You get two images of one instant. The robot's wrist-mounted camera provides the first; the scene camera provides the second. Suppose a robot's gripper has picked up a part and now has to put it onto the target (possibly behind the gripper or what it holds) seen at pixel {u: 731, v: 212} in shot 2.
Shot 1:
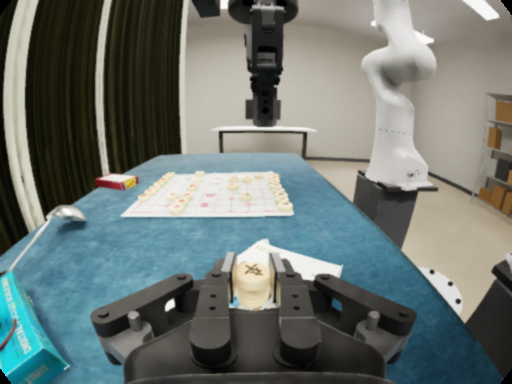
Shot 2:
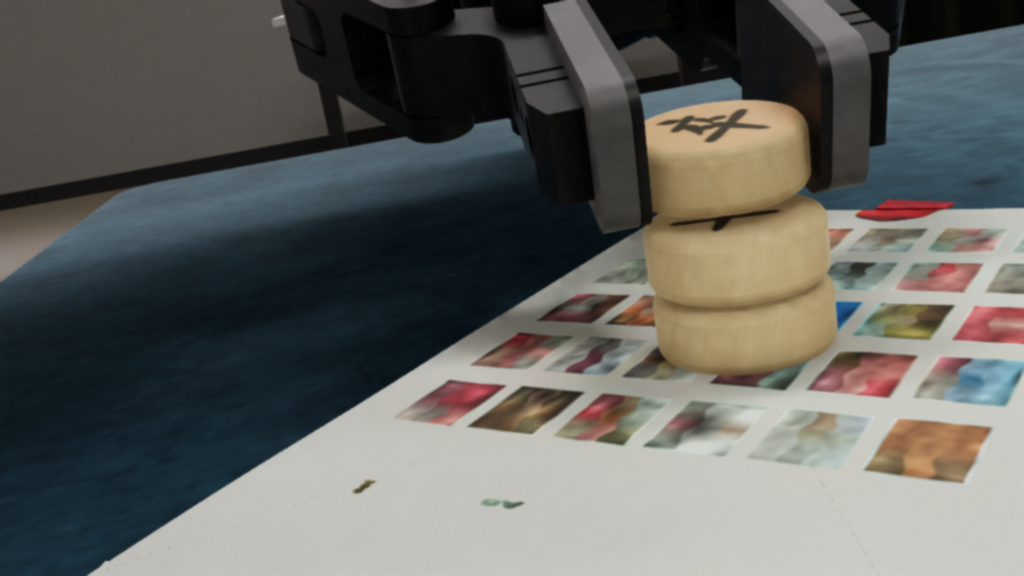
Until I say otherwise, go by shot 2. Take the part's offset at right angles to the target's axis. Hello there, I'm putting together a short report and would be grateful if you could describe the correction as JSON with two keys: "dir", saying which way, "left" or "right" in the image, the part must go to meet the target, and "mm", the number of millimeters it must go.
{"dir": "right", "mm": 1.2}
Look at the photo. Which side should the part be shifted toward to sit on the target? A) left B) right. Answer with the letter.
B
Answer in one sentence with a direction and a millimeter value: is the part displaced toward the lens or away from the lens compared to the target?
It is displaced 3.7 mm away from the lens.
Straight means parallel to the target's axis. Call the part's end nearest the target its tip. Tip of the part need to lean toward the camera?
Yes
